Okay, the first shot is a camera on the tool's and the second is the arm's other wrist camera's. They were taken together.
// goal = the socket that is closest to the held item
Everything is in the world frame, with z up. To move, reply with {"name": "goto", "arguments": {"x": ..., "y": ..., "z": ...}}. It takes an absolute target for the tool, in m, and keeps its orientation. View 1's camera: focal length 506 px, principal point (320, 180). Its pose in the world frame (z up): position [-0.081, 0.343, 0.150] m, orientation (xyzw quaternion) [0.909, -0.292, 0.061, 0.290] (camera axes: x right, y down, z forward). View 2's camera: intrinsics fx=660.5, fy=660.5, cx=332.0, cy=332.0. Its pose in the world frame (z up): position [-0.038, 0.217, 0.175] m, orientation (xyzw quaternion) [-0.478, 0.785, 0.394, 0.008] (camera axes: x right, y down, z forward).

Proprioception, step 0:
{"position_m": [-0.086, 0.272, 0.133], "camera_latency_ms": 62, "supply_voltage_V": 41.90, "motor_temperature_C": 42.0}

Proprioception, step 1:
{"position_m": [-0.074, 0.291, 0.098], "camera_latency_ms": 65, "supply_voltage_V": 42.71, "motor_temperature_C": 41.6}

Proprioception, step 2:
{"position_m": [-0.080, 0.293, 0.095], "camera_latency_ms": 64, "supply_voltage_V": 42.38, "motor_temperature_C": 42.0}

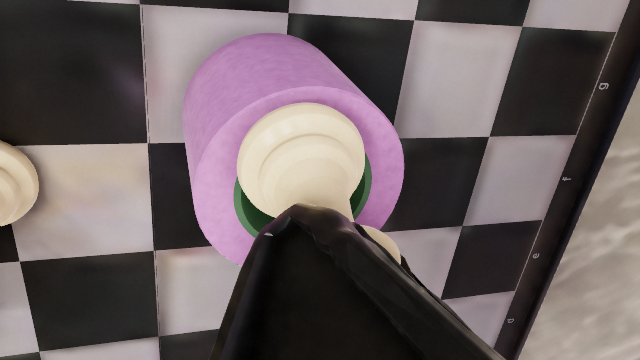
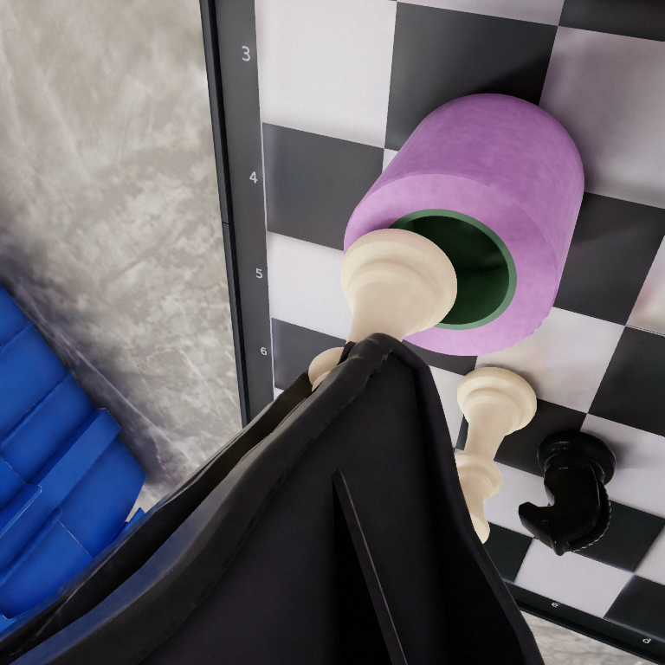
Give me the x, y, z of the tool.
[-0.080, 0.293, 0.095]
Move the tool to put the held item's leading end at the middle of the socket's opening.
{"name": "goto", "arguments": {"x": -0.083, "y": 0.285, "z": 0.093}}
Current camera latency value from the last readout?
64 ms
